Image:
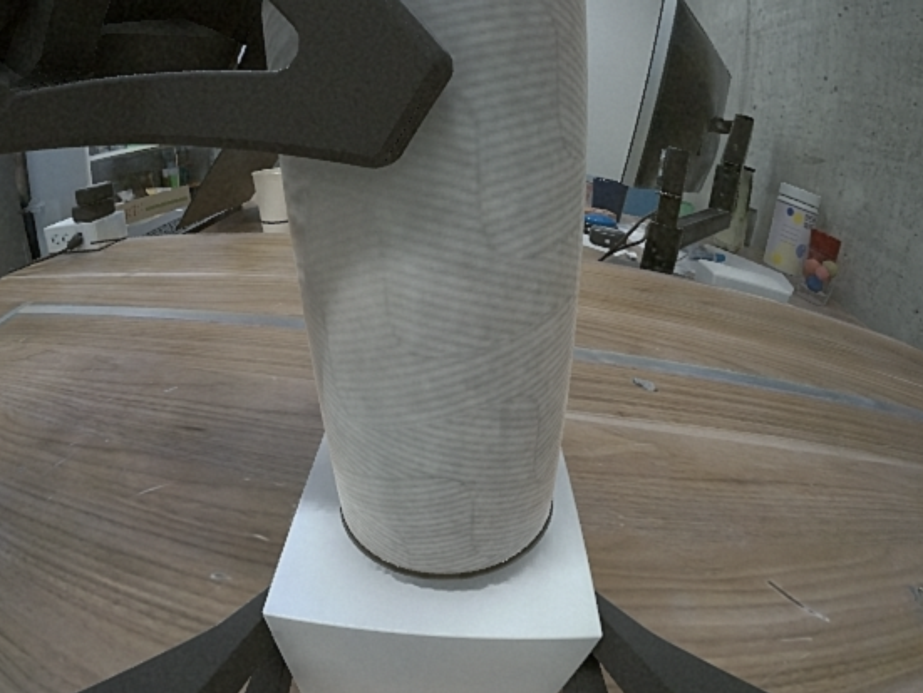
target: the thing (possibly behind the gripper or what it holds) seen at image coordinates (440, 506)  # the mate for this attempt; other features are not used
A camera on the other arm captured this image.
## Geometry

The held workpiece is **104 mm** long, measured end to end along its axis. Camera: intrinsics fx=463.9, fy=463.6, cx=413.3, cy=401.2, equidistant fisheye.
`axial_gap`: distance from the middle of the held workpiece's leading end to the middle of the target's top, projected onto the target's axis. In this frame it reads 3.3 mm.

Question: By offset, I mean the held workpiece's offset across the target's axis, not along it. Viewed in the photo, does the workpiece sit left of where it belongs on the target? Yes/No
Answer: No
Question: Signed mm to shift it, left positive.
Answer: 1 mm
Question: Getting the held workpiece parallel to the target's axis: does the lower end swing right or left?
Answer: Left
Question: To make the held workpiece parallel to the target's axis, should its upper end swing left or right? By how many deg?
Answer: 6° right
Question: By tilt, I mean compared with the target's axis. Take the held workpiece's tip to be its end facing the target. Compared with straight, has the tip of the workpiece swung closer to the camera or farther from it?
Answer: closer
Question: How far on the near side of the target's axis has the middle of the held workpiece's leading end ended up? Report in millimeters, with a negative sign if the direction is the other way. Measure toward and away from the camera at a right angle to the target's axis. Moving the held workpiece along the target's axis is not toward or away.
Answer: -1
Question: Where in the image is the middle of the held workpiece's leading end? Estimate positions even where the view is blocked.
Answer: (446, 495)
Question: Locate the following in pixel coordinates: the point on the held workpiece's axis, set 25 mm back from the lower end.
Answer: (443, 400)
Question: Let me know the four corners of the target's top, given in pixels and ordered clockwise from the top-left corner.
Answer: (330, 412), (557, 428), (605, 637), (259, 613)
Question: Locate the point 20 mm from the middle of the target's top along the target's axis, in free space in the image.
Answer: (447, 439)
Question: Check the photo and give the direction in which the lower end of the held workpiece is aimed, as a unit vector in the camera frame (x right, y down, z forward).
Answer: [0.06, 0.85, 0.52]
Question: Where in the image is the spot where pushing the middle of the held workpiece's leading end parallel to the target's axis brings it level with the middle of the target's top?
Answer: (445, 505)
